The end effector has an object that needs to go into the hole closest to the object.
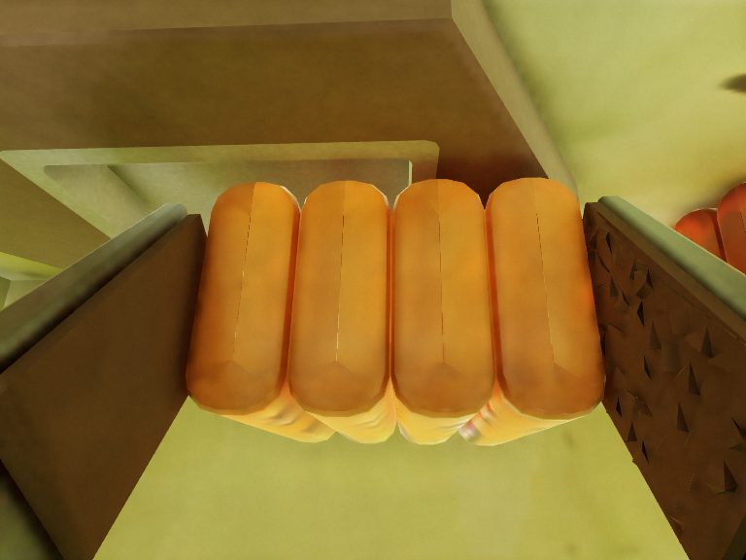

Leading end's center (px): (395, 257)
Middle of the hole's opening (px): (271, 243)
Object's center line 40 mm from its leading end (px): (394, 434)
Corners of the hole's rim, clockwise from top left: (34, 165), (412, 157), (407, 287), (196, 289)
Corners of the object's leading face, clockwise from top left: (225, 178), (565, 172), (495, 304), (301, 304)
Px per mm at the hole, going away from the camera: 1.6
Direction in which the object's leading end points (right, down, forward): [0.02, -0.93, 0.37]
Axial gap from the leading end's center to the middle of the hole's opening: 5.8 mm
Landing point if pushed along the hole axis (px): (395, 235)

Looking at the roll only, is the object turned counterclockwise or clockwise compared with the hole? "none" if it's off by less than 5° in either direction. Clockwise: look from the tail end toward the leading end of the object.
none

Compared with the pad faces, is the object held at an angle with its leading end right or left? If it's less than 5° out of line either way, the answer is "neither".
neither

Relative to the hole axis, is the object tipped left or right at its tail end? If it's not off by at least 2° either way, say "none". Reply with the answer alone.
none

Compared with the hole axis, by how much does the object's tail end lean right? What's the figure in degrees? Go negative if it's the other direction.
-1.0

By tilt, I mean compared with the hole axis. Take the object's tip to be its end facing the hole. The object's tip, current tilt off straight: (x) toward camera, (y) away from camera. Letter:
y

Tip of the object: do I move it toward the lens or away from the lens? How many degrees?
Toward the lens, 2.8°

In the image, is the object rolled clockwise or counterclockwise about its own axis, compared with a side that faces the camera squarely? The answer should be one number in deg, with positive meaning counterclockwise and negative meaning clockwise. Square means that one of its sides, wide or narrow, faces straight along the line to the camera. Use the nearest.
+1.2

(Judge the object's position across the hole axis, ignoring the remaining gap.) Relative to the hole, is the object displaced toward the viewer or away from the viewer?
Toward the viewer

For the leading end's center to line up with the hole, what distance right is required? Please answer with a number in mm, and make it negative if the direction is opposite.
-30.1

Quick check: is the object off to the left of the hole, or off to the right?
It's off to the right.
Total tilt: 2.9°
